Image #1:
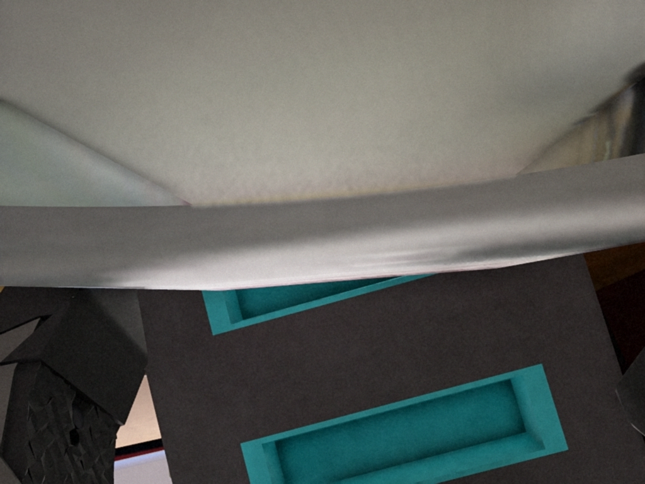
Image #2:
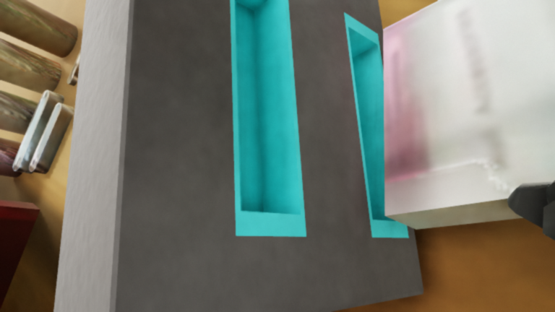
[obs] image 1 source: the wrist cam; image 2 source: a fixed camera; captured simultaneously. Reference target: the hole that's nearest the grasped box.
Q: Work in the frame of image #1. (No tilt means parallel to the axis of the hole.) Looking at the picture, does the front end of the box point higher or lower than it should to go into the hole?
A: lower
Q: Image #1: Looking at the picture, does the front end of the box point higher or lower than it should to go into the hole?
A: lower
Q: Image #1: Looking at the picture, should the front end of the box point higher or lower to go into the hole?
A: higher
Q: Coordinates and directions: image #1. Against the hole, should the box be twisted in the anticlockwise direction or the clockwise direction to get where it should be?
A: anticlockwise
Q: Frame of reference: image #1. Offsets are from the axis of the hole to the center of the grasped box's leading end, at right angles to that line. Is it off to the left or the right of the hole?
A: right
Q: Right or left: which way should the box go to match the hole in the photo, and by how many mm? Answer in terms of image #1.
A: Left, 2.1 mm
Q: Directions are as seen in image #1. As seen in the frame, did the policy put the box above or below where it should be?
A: Above
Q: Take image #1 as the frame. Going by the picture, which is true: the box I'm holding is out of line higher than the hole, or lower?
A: higher
